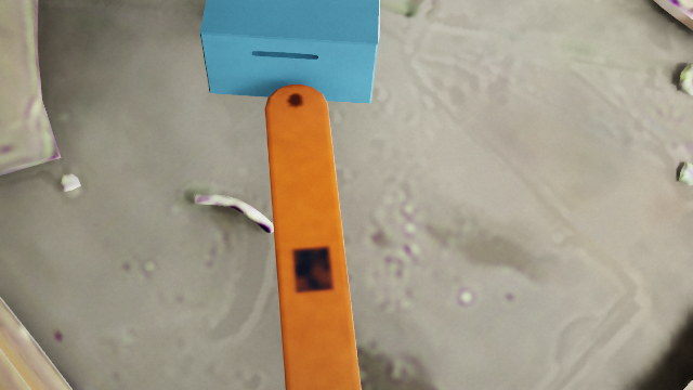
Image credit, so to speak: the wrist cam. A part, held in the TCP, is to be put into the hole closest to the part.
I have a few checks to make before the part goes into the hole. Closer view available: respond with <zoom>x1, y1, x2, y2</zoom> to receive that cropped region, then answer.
<zoom>110, 0, 420, 310</zoom>
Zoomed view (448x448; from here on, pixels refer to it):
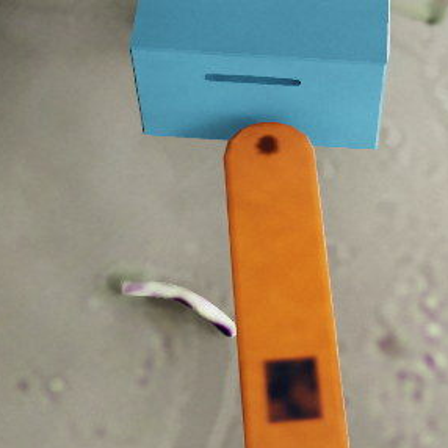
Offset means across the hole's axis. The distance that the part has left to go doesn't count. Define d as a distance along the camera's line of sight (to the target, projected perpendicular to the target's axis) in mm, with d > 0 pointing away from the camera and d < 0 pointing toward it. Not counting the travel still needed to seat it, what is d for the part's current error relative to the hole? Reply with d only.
8.4
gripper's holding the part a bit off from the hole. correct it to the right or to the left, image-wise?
to the left
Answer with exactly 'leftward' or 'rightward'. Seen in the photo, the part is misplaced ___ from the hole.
rightward
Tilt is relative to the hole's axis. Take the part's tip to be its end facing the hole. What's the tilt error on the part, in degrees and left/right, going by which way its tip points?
9° left
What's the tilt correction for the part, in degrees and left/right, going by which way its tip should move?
9° right
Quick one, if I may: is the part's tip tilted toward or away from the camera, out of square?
Toward
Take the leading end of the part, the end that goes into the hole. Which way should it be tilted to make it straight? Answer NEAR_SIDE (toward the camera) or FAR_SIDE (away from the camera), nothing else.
FAR_SIDE
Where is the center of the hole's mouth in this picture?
[251, 79]
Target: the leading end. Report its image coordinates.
[265, 122]
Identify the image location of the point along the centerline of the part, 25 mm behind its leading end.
[278, 255]
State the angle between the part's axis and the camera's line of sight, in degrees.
54
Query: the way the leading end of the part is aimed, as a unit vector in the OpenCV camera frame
[-0.11, -0.88, 0.46]
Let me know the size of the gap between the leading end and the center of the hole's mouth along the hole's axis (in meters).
0.0014
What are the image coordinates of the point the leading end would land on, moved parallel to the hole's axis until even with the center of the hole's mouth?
[266, 116]
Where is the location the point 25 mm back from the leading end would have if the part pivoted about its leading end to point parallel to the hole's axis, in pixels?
[252, 249]
